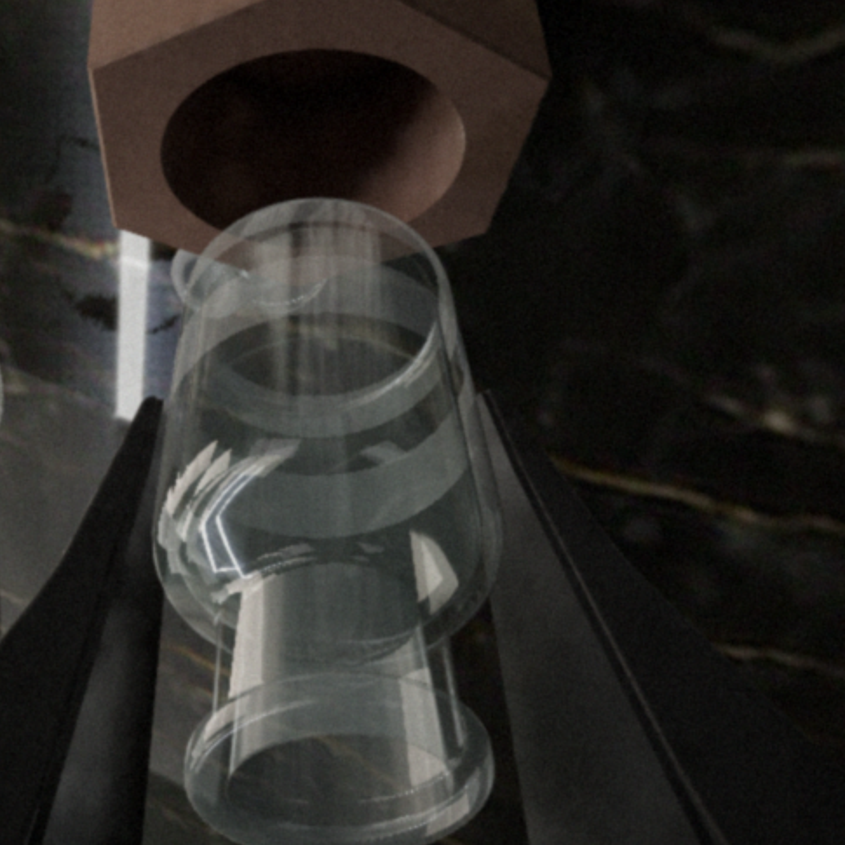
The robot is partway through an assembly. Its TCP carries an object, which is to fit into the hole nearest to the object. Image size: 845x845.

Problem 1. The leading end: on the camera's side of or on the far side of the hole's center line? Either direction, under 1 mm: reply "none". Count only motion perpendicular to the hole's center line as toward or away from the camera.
Far side

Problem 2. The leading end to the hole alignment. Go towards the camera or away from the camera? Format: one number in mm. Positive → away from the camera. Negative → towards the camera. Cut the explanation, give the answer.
-25.2

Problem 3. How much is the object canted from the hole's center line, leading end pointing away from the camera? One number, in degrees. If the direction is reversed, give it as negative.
+22

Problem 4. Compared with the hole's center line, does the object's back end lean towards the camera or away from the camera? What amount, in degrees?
22° towards
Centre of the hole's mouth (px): [312, 161]
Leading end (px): [316, 304]
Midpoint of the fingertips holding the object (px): [313, 405]
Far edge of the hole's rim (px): [317, 247]
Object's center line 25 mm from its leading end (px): [321, 407]
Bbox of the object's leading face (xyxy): [188, 193, 444, 398]
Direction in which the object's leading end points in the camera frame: [-0.01, -0.62, 0.79]
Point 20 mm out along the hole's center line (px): [318, 274]
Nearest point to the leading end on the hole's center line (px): [315, 214]
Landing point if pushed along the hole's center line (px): [314, 255]
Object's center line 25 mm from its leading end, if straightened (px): [324, 443]
